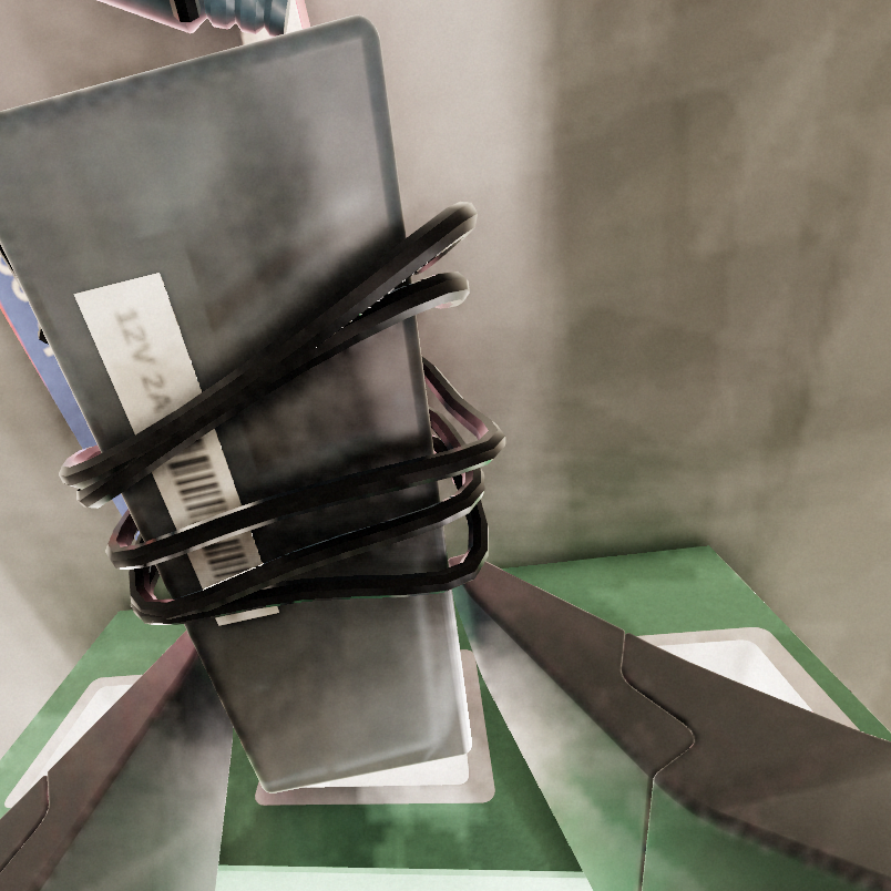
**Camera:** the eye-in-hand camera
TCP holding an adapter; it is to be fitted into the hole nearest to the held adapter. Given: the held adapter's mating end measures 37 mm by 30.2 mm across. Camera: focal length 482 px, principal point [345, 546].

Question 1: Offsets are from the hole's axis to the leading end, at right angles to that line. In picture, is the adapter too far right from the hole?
No
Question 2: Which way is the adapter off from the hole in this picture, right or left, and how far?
Left, 2 mm
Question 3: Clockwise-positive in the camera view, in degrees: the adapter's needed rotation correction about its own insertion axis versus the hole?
11.2°
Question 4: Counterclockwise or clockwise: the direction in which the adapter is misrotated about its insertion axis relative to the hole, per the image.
counterclockwise
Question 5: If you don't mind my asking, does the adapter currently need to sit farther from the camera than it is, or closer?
farther
